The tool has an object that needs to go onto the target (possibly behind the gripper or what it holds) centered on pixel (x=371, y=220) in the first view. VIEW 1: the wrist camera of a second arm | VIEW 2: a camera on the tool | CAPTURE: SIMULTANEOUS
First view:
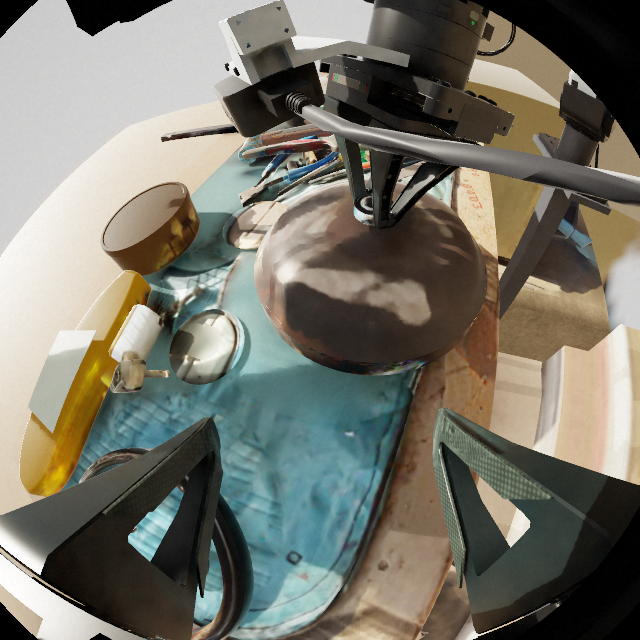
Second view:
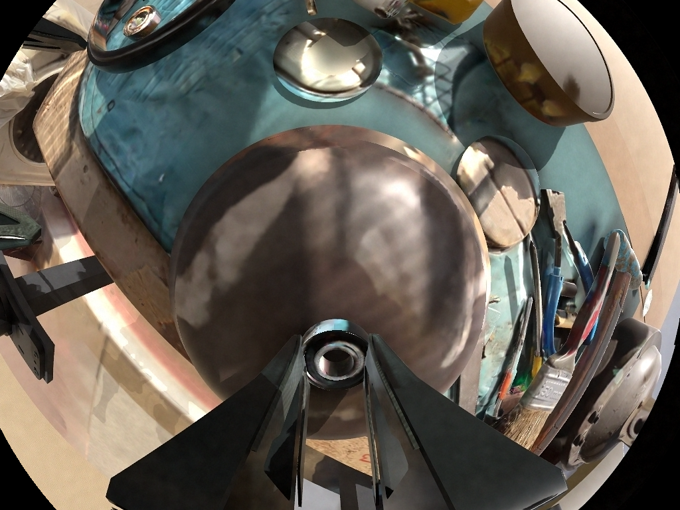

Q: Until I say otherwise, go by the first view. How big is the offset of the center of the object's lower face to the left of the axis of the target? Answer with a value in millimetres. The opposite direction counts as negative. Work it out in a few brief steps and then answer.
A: Leading end at (373, 213), target at (371, 220)
Gap along the axis ≈ 6.4 mm
Pushed straight on, it lands at (373, 220)
Its miss has a component of 1.8 px to the right
Scale that way ≈ 1.4 px/mm
Offset = 1.8 / 1.4 = 1.3 mm
Answer: -1.3
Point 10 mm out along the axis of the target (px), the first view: (371, 209)
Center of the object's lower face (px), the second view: (336, 349)
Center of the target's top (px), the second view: (336, 339)
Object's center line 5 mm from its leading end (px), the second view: (336, 357)
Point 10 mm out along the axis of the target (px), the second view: (337, 351)
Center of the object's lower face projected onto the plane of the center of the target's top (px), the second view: (335, 342)
